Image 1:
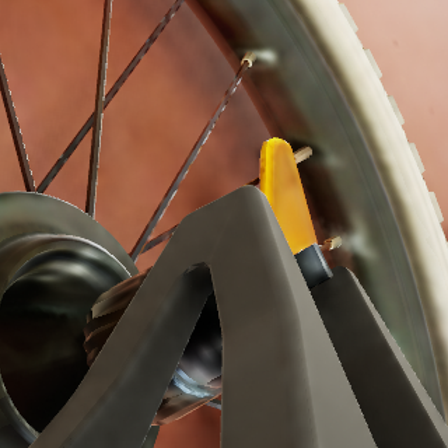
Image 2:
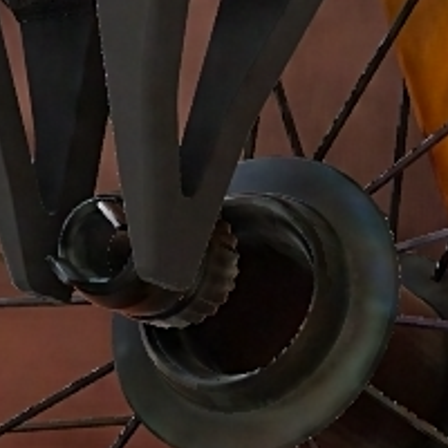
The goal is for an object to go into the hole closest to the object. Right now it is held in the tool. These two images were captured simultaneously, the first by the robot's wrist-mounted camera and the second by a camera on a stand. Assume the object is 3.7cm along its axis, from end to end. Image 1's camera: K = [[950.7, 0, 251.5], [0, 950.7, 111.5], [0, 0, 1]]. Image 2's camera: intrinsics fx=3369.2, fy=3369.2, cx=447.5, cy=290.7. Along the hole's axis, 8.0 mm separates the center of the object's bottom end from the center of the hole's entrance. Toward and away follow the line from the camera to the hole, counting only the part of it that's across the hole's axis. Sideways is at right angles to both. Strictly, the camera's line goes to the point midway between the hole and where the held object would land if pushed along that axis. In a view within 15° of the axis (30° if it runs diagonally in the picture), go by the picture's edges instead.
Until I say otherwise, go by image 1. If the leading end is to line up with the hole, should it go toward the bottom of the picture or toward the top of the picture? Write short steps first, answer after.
Leading end at [128, 361], hole at [80, 343]
Gap along the axis ≈ 8.0 mm
Pushed straight in, it lands at [96, 370]
Its miss has a component of 29.9 px toward the bottom of the picture
Scale that way ≈ 5.99 px/mm
Offset = 29.9 / 5.99 = 5.0 mm
Answer: up
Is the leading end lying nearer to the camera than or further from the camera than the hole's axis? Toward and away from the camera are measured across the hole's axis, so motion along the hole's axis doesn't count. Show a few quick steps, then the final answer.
Image 1: leading end at [128, 361], hole at [80, 343]
Image 2: leading end at [186, 263], hole at [229, 289]
Let g be the gap along the axis, d the offset away from image 1's camera, and s the offset downward in image 1
s ≈ 5.0 mm
In image 1 it looks 6.8 mm out along the axis: 0.67 g + 0.74 d - 0.02 s = 6.8
In image 2 it looks 0.7 mm across the axis (down is positive): 0.97 d - 0.26 s = 0.7
Solving: g = 8.0 mm, d = 2.1 mm
Answer: further
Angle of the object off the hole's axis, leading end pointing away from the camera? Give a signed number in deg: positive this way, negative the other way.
-9
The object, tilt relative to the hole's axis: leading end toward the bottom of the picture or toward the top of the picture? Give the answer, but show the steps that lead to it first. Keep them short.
Leading end at [128, 361]
30 mm back along its center line: [269, 282]
If it were straight, that would be at [267, 323]
The difference has a component of 39.2 px toward the top of the picture
At about 6.73 px/mm, that's 39.2 / 6.73 = 5.8 mm
Its rear end leans asin(5.8 / 30) = 11° that way, so its leading end points toward the bottom of the picture
Answer: down
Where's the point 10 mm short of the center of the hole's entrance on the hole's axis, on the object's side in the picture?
[121, 331]
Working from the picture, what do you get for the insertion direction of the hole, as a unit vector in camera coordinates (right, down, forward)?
[-0.76, 0.33, 0.56]
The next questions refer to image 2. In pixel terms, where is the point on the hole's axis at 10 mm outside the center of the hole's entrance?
[203, 271]
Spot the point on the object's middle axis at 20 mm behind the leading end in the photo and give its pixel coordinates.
[131, 252]
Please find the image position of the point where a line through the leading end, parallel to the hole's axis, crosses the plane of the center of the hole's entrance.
[207, 278]
